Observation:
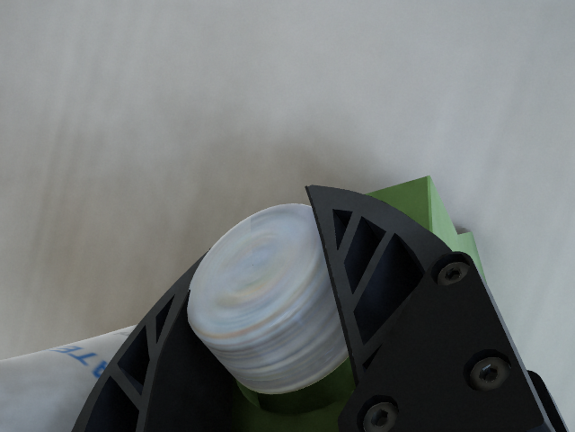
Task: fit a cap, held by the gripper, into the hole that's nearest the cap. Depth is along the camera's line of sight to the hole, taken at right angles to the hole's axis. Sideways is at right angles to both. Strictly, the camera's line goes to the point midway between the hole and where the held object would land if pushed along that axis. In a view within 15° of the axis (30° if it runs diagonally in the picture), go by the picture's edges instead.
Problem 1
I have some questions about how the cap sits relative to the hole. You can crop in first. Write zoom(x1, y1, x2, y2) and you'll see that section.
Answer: zoom(200, 142, 490, 432)
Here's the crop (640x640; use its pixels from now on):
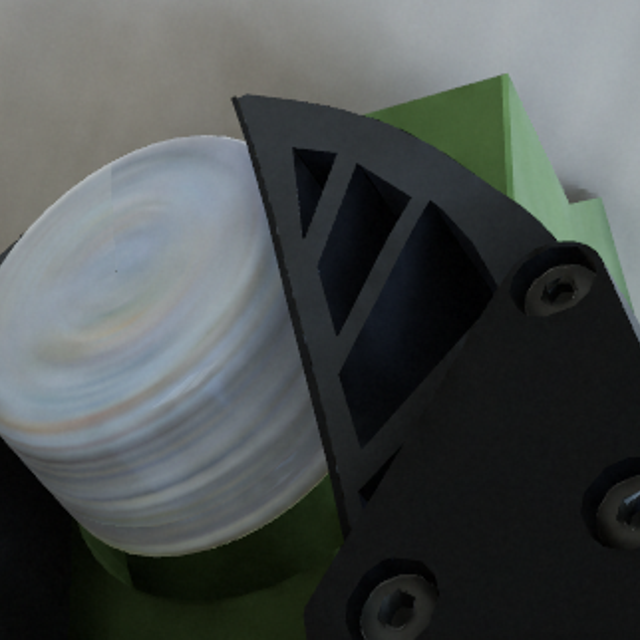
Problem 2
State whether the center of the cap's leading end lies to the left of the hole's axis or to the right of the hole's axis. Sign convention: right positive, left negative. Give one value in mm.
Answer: 0.2
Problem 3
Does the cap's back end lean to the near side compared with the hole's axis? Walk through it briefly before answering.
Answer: Leading end at (222,388)
20 mm back along its center line: (119,275)
If it were straight, that would be at (133,272)
The difference has a component of 5.9 px to the far side
At about 6.1 px/mm, that's 5.9 / 6.1 = 1.0 mm
Its back end leans asin(1.0 / 20) = 3° that way, so its leading end points to the near side
Final answer: No
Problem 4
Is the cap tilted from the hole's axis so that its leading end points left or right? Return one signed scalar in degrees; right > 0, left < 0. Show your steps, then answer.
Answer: Leading end at (222,388)
20 mm back along its center line: (119,275)
If it were straight, that would be at (133,272)
The difference has a component of 12.5 px left
At about 10.01 px/mm, that's 12.5 / 10.01 = 1.2 mm
Its back end leans asin(1.2 / 20) = 3° that way, so its leading end points right
Final answer: 3
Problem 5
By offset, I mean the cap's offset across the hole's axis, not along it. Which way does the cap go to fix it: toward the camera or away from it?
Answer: Away from the camera, 2.4 mm.
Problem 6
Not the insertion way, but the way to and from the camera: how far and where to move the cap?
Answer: 2.4 mm farther from the camera
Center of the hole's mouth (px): (243,420)
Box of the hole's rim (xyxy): [73, 267, 430, 601]
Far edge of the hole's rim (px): (166,319)
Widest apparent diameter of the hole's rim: 397 px
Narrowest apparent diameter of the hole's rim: 284 px
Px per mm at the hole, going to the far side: 6.4
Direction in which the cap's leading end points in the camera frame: [0.52, 0.65, 0.55]
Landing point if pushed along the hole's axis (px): (255,431)
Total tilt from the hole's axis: 5°
